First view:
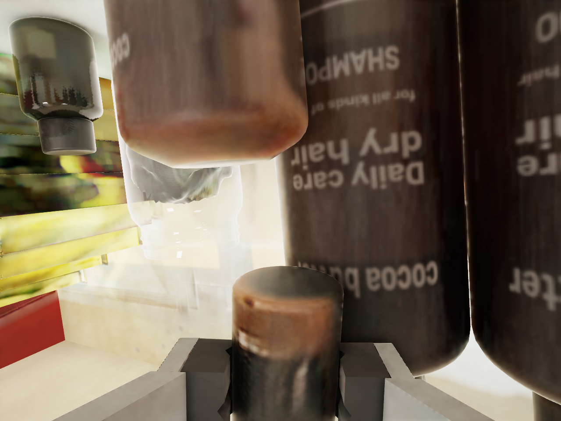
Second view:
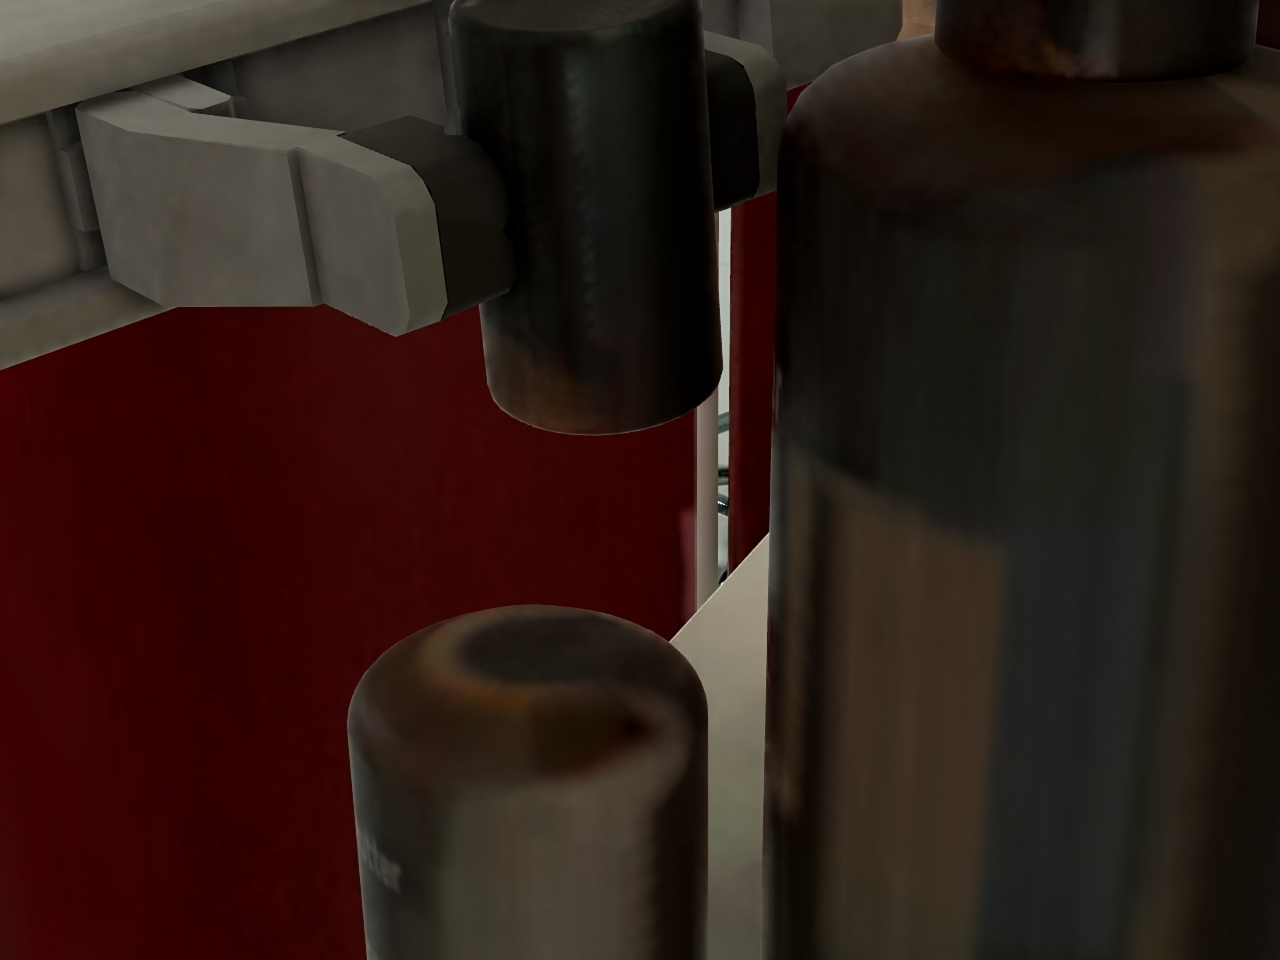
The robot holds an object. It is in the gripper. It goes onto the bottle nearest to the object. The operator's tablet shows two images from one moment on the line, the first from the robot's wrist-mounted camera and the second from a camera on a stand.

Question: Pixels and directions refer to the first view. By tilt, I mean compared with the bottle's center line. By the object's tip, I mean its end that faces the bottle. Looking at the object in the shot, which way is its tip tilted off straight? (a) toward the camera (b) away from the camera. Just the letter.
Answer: a
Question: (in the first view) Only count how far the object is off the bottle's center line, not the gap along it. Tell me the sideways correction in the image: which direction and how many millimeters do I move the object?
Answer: Left, 12.7 mm
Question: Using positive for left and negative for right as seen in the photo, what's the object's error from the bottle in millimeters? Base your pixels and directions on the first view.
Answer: -12.7 mm
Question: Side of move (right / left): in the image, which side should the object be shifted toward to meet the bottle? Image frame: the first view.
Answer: Left
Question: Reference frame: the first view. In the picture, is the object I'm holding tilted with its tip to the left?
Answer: No
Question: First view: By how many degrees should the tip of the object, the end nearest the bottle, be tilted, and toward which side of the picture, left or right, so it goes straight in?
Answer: 7° to the left
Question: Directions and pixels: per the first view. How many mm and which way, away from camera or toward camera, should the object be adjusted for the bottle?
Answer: 1.9 mm away from the camera.
